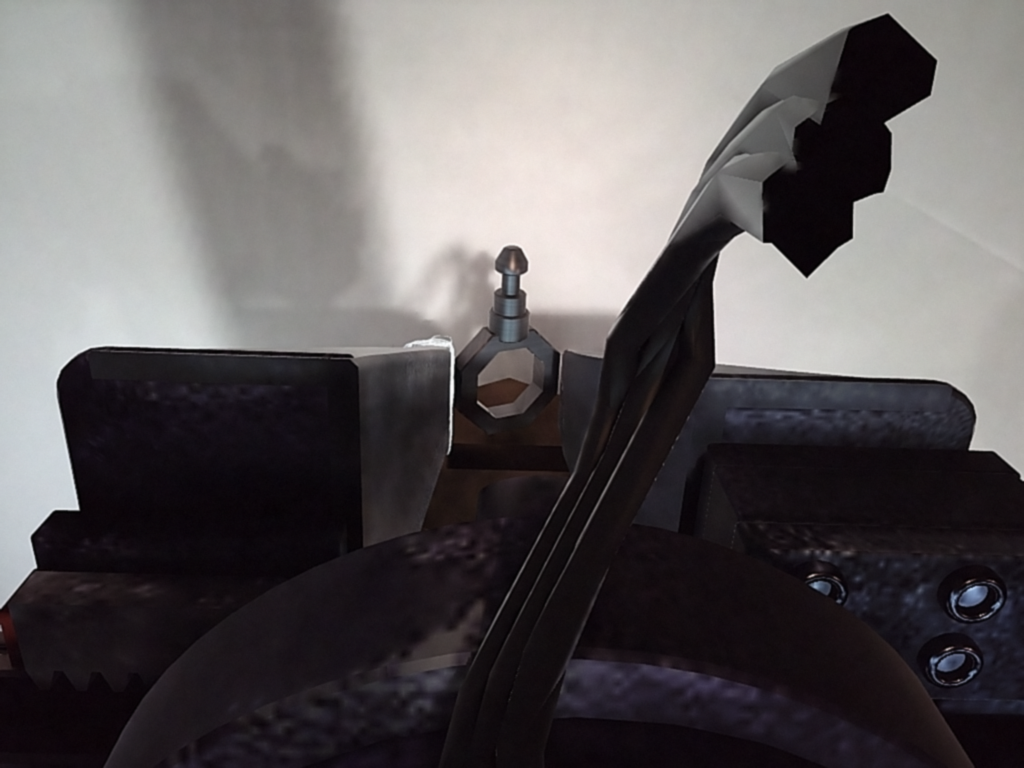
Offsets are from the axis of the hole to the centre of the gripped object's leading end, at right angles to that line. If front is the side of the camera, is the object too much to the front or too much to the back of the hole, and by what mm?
Too much to the back, 7.2 mm.

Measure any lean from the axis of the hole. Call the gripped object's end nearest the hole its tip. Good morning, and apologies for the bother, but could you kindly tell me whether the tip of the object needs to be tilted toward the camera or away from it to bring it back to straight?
Away

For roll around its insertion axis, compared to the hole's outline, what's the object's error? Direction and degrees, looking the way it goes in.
Counterclockwise 25°

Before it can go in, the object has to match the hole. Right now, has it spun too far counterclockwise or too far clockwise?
counterclockwise

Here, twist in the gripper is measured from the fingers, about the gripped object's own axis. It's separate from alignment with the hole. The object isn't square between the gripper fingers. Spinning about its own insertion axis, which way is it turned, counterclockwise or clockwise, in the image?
counterclockwise

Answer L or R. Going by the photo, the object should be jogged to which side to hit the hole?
R

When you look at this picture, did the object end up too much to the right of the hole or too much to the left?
left

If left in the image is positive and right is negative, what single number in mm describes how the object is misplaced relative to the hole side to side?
+1.6 mm
